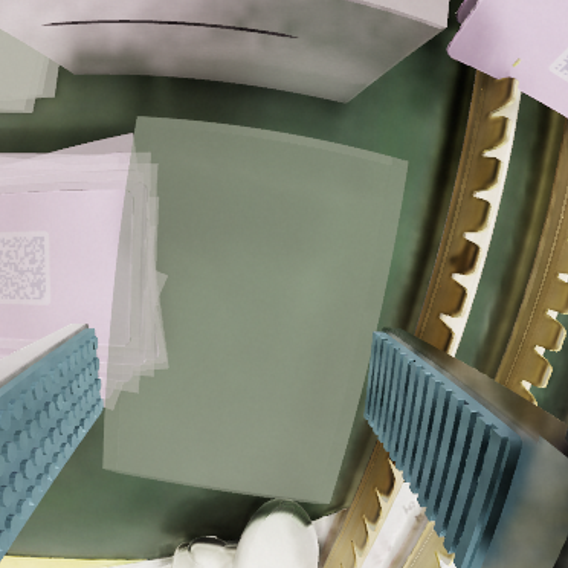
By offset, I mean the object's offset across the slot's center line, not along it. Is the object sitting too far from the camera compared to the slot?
No
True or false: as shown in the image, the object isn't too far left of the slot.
True
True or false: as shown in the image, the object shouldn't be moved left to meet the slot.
False
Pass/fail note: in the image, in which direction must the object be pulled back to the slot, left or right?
Left
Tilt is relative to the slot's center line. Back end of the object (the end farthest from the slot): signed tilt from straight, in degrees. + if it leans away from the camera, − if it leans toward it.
-5°
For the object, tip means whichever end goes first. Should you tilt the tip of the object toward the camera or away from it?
toward
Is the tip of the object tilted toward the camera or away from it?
away
